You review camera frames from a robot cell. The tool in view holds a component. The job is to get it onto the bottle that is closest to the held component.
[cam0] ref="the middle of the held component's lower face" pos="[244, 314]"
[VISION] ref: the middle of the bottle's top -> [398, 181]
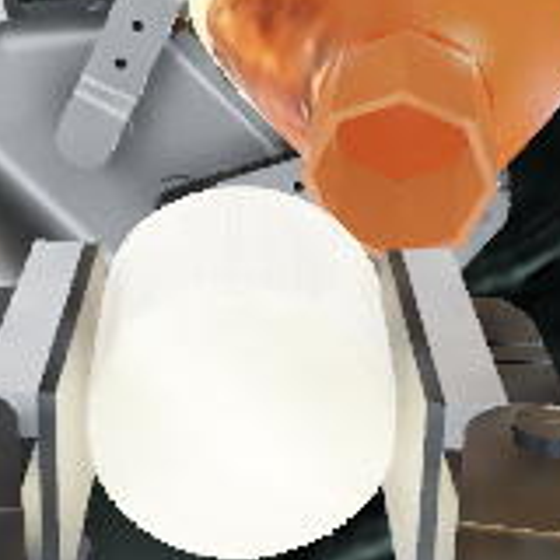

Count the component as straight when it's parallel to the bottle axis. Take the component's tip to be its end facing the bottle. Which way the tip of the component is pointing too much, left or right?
It points too much to the left.
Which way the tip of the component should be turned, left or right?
It should be turned to the right.
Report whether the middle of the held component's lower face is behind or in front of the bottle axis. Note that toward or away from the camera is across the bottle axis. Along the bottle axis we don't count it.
behind
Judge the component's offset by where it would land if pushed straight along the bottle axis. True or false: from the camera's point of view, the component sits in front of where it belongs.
False
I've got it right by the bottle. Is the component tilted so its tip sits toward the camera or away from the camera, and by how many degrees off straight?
Tip away from the camera, 6°
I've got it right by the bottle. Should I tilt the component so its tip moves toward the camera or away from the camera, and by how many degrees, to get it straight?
Tip toward the camera, 6°
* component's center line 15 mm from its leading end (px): [243, 380]
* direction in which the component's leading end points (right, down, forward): [0.06, -0.36, 0.93]
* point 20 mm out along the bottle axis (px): [393, 260]
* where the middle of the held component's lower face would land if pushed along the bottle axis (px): [273, 186]
